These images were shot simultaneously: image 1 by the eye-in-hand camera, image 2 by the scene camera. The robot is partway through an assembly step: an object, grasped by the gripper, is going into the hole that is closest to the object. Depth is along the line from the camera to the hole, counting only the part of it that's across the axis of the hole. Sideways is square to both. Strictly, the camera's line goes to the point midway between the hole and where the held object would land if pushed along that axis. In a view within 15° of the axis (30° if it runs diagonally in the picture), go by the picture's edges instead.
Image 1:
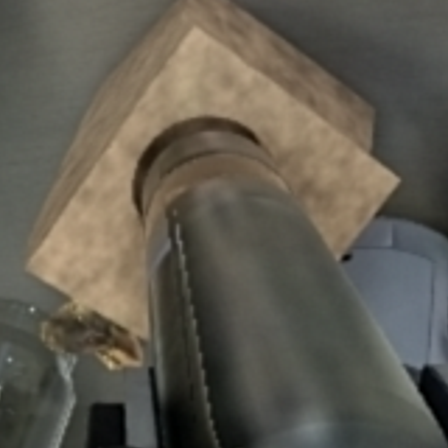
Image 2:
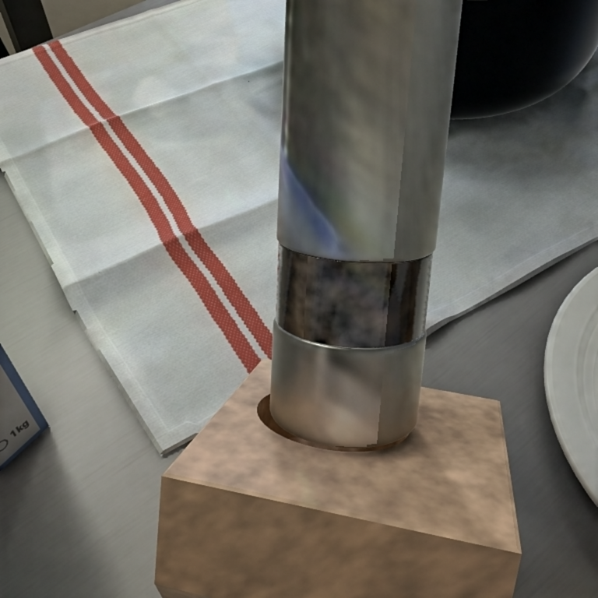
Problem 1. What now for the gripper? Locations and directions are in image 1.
Tilt the object's tail end 4 deg right, pivoting on its leading end. Shift the object 4 mm to the near side. Then slide it straight in.

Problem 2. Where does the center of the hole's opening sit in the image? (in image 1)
[206, 189]

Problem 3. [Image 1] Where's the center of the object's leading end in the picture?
[212, 198]

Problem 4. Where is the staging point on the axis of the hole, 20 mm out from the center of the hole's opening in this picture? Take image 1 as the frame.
[215, 203]

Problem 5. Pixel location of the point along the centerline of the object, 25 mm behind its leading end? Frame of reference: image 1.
[219, 219]

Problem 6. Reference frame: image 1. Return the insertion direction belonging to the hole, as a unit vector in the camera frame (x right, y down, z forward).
[-0.07, -0.43, 0.90]

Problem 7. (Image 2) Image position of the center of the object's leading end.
[343, 413]

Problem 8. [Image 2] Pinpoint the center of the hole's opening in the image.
[333, 415]

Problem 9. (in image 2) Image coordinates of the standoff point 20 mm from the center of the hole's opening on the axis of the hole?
[339, 365]

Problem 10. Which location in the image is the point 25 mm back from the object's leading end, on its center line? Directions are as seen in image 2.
[347, 350]

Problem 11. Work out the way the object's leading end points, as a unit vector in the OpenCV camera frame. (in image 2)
[-0.05, 0.95, 0.30]

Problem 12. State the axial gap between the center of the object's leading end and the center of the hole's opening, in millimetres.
2 mm

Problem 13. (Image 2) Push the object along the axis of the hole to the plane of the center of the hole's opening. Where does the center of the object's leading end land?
[342, 419]

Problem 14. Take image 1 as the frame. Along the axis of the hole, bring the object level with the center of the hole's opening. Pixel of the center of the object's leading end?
[211, 197]
